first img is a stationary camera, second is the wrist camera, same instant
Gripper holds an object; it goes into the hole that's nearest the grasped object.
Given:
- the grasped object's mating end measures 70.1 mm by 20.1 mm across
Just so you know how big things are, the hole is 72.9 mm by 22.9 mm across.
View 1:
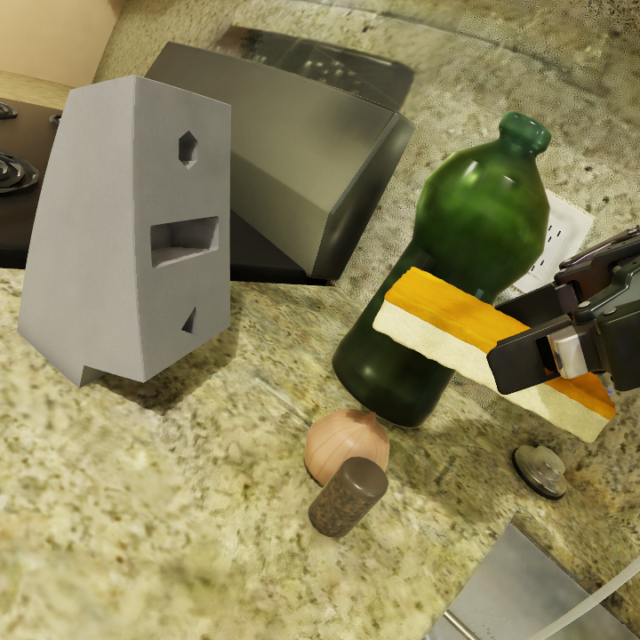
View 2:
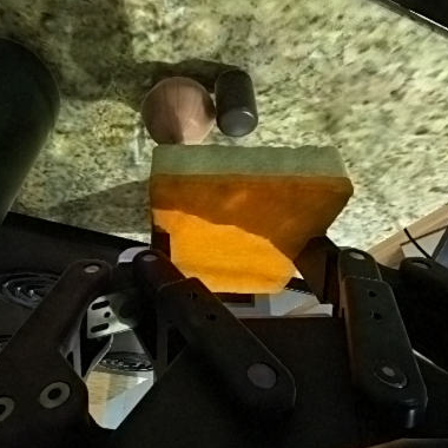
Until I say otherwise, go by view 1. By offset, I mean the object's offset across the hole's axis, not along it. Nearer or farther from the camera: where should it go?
farther

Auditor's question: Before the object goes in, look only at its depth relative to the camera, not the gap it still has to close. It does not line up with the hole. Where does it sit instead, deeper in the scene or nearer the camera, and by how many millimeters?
Nearer the camera, 2 mm

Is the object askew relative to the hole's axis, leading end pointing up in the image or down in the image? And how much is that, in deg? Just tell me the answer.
up, 20.7 degrees

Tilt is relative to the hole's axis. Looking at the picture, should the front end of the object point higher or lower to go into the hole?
lower

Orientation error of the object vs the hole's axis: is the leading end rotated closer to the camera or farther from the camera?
farther

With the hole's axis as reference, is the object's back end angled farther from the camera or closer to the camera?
closer

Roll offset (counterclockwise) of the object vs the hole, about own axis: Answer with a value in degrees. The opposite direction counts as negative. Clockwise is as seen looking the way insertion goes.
-0.4

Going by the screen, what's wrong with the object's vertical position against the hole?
It's low

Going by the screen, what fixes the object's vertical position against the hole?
Bring it higher
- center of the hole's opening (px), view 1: [188, 239]
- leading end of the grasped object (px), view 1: [393, 291]
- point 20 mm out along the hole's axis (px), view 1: [218, 241]
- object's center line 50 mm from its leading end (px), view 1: [483, 338]
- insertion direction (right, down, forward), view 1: [-0.94, -0.10, 0.33]
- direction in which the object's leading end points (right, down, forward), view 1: [-0.83, -0.45, 0.32]
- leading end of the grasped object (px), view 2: [219, 277]
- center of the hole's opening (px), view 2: [213, 292]
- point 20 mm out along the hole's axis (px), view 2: [213, 294]
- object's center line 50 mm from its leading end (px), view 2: [229, 242]
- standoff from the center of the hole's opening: 119 mm
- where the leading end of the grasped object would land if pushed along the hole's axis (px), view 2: [219, 272]
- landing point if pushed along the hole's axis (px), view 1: [184, 269]

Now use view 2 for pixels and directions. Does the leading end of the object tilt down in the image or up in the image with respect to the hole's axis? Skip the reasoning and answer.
down

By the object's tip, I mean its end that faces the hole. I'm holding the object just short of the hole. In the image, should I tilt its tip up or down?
Up
